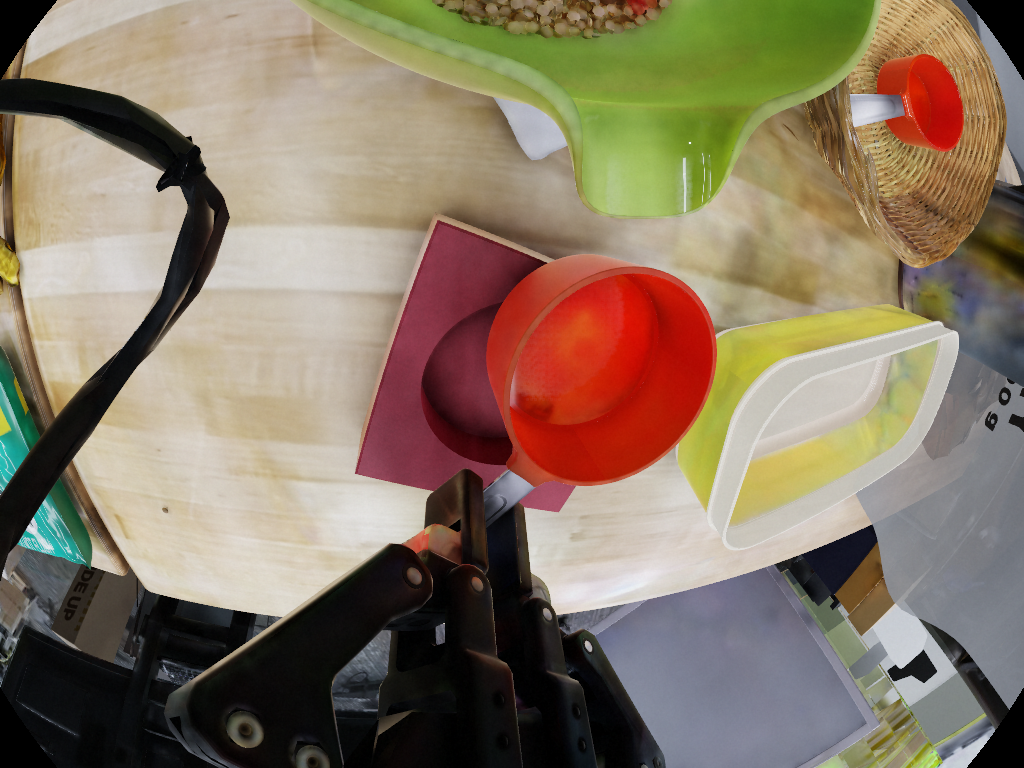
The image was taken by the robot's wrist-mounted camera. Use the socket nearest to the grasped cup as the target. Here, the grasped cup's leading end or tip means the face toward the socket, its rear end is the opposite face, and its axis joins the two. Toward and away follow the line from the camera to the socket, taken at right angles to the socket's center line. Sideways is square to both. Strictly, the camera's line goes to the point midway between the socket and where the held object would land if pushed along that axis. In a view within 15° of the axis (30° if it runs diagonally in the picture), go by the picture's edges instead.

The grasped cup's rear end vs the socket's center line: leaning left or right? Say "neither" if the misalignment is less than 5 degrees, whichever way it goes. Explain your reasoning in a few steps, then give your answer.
Leading end at [579, 348]
30 mm back along its center line: [617, 383]
If it were straight, that would be at [613, 388]
The difference has a component of 5.7 px right
At about 3.21 px/mm, that's 5.7 / 3.21 = 1.8 mm
Its rear end leans asin(1.8 / 30) = 3° that way, so its leading end points left
Final answer: neither

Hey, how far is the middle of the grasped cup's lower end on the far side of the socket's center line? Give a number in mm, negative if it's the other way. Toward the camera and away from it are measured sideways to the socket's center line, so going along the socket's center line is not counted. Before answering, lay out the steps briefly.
Leading end at [579, 348], socket at [516, 391]
Gap along the axis ≈ 5.0 mm
Pushed straight in, it lands at [575, 343]
Its miss has a component of 9.5 px to the near side
Scale that way ≈ 2.24 px/mm
Offset = 9.5 / 2.24 = 4.2 mm
Final answer: -4.2

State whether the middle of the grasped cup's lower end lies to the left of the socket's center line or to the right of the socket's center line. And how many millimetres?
Right, 28.9 mm

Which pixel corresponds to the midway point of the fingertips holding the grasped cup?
[474, 502]

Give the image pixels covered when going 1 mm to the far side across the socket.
2.2

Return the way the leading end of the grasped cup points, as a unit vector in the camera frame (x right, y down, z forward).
[-0.24, -0.42, 0.87]

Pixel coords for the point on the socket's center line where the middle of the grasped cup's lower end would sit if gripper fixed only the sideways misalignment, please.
[519, 398]
